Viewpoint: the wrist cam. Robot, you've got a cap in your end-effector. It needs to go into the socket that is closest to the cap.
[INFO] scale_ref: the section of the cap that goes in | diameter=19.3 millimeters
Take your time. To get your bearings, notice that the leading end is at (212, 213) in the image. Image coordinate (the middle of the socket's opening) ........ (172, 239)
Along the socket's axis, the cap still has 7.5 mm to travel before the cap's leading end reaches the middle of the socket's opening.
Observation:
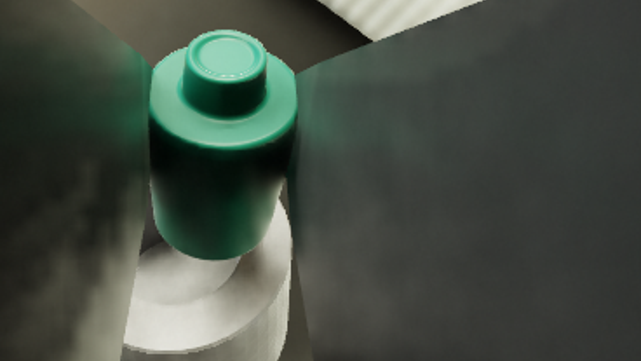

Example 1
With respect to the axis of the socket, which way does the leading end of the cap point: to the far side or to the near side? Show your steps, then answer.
If it were straight, the cap would be seen about 33° from end-on
It's seen about 38° from end-on
Its rear end leans 38 - 33 = 5° to the far side, so its leading end points to the near side
Final answer: near side
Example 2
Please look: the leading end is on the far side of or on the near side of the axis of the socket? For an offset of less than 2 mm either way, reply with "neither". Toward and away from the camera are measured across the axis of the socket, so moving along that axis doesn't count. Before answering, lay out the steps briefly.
Leading end at (212, 213), socket at (172, 239)
Gap along the axis ≈ 7.5 mm
Pushed straight in, it lands at (215, 240)
Its miss has a component of 7.3 px to the near side
Scale that way ≈ 5.67 px/mm
Offset = 7.3 / 5.67 = 1.3 mm
Final answer: neither
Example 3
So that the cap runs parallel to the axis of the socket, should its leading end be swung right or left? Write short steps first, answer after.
Leading end at (212, 213)
20 mm back along its center line: (219, 113)
If it were straight, that would be at (203, 125)
The difference has a component of 18.0 px right
At about 8.1 px/mm, that's 18.0 / 8.1 = 2.2 mm
Its rear end leans asin(2.2 / 20) = 6° that way, so its leading end points left
Final answer: right
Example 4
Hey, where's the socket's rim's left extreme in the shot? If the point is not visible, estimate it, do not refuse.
(102, 249)
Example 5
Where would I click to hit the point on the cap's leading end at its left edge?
(153, 218)
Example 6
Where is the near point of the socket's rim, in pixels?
(181, 304)
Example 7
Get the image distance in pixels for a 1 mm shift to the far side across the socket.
5.6
